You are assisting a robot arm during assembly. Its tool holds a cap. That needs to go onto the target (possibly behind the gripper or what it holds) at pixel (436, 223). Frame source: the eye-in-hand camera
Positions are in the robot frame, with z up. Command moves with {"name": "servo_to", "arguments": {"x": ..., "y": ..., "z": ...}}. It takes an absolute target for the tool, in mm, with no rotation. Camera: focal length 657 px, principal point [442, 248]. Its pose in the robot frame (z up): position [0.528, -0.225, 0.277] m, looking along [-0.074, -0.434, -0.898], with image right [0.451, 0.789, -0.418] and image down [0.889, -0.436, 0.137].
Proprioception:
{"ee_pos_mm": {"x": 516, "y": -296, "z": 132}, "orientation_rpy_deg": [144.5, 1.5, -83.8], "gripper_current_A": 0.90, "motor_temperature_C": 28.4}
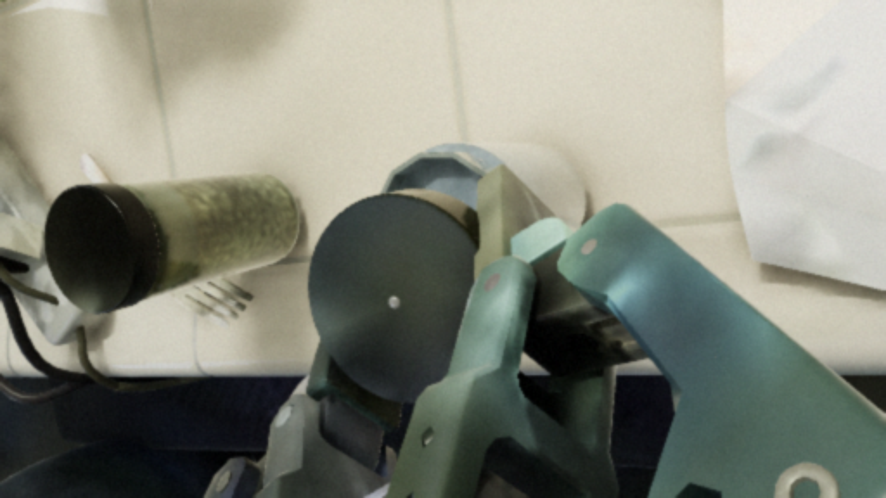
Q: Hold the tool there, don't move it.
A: {"name": "servo_to", "arguments": {"x": 516, "y": -296, "z": 132}}
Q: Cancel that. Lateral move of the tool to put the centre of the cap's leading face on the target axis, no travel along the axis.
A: {"name": "servo_to", "arguments": {"x": 502, "y": -299, "z": 132}}
